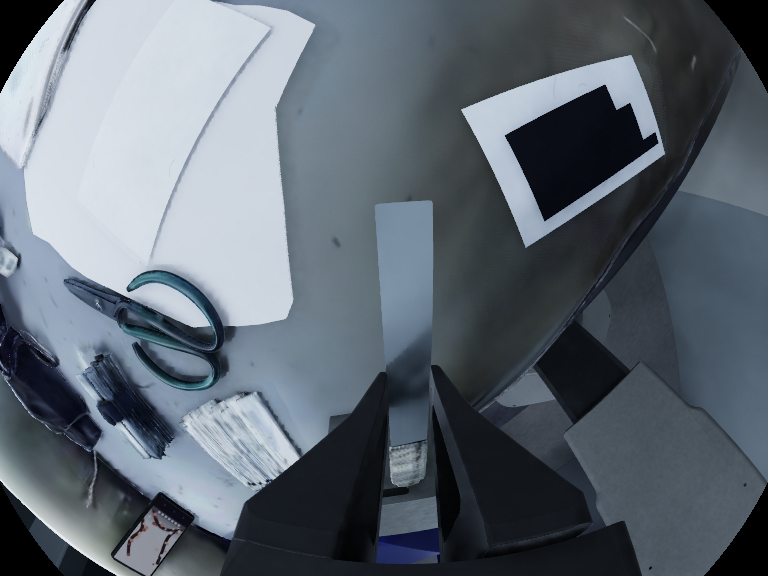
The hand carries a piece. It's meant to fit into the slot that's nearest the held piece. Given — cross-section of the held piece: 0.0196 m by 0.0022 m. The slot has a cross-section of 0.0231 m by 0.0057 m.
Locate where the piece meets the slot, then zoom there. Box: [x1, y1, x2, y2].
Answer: [360, 420, 480, 540]
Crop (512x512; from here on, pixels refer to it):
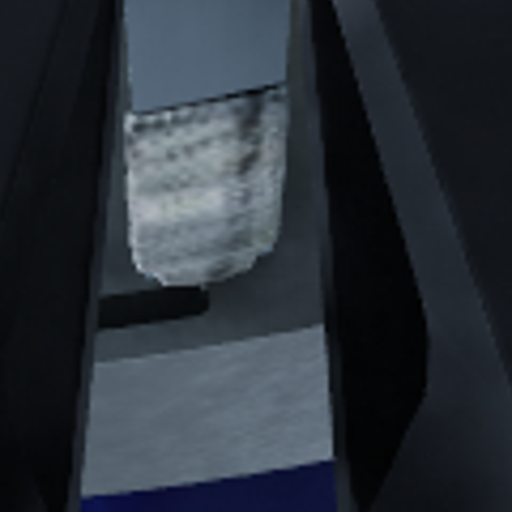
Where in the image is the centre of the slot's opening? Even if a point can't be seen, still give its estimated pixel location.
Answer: x=126, y=309
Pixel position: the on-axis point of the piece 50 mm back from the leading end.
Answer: x=207, y=63
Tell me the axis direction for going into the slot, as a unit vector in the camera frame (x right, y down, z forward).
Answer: [0.21, 0.90, 0.39]
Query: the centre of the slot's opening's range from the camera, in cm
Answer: 18.6 cm
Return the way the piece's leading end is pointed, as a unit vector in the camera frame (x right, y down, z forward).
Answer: [0.05, 0.91, 0.40]
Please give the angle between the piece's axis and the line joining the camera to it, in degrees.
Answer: 28°
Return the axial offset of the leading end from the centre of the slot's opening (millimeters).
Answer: 3.1 mm
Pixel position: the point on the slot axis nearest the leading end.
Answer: x=121, y=300
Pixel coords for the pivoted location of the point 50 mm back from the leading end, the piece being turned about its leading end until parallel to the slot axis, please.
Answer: x=133, y=66
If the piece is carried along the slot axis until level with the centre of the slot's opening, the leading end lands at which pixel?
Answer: x=210, y=286
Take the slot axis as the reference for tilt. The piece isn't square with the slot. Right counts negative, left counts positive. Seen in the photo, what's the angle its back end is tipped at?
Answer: -9°
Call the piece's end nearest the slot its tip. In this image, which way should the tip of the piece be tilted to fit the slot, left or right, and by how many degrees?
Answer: Right, 9 degrees
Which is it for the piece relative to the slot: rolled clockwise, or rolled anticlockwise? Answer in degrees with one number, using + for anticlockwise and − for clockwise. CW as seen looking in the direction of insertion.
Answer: 8
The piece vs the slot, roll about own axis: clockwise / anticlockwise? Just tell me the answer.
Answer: anticlockwise
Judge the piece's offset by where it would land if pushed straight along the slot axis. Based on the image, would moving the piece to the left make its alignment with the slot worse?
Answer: No
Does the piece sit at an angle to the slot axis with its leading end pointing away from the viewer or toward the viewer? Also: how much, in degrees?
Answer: away, 3°
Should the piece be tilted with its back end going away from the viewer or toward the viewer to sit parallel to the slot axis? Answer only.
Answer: away
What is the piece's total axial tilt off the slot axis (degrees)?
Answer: 9°
